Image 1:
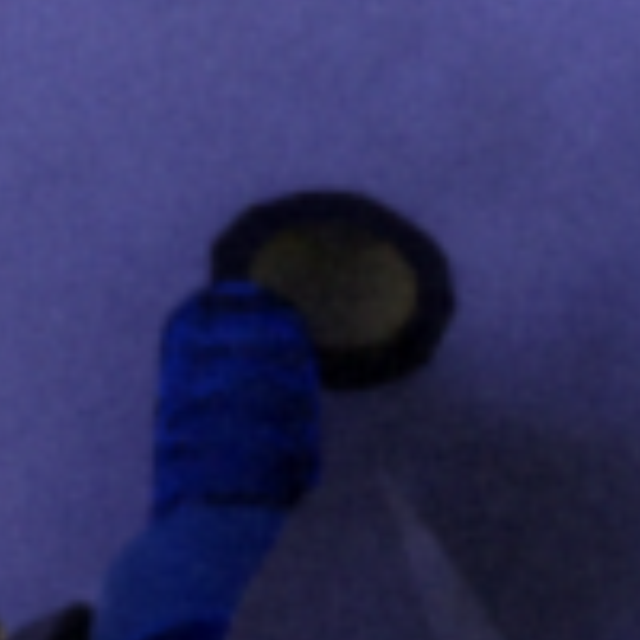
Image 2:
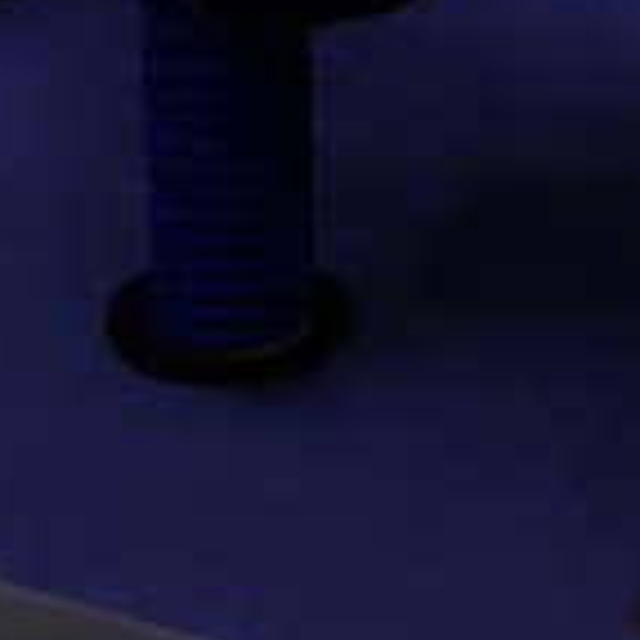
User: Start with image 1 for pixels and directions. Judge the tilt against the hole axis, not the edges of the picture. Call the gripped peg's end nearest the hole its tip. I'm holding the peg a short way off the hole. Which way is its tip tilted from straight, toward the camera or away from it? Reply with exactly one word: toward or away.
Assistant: away
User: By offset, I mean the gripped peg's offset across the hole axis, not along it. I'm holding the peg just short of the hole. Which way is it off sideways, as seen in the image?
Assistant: Left.
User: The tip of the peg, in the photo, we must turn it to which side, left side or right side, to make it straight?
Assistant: right
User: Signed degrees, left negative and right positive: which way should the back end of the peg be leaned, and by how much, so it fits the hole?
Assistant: -5°
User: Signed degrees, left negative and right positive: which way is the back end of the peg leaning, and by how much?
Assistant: +5°
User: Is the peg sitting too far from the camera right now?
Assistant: Yes
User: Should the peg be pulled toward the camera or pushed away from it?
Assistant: pulled
